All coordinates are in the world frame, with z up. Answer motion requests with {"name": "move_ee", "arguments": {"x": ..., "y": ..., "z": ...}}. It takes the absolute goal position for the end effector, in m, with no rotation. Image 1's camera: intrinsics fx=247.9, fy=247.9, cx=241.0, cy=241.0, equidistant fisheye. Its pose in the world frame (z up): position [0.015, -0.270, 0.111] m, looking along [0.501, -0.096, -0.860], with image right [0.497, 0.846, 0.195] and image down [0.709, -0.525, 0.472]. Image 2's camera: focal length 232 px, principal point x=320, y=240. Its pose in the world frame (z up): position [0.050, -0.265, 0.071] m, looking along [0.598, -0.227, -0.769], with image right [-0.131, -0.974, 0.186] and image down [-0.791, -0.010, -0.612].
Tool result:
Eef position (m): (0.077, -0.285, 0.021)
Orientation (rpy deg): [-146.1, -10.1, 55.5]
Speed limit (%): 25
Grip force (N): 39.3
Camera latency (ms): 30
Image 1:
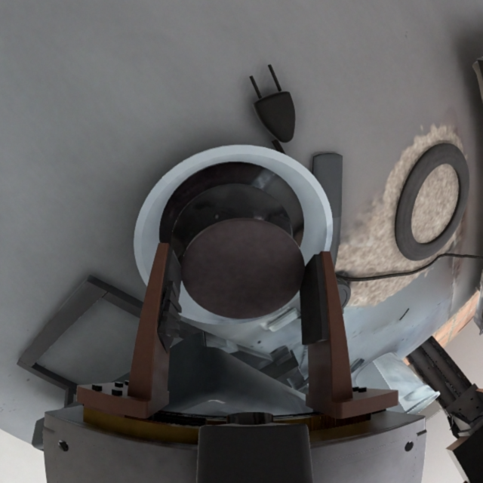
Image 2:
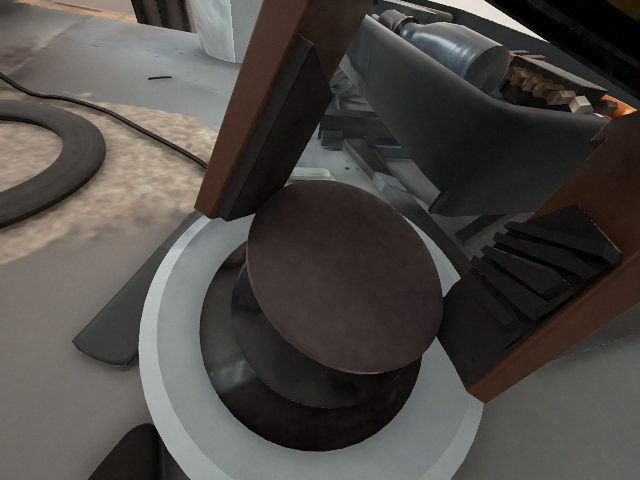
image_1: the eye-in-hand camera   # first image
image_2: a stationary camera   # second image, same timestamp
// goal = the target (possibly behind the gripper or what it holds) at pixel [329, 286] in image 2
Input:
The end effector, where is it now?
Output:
(0.077, -0.285, 0.021)

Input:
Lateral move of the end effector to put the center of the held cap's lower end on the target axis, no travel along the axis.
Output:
{"name": "move_ee", "arguments": {"x": 0.078, "y": -0.283, "z": 0.021}}

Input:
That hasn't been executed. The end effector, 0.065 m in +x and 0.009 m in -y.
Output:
{"name": "move_ee", "arguments": {"x": 0.142, "y": -0.294, "z": 0.021}}
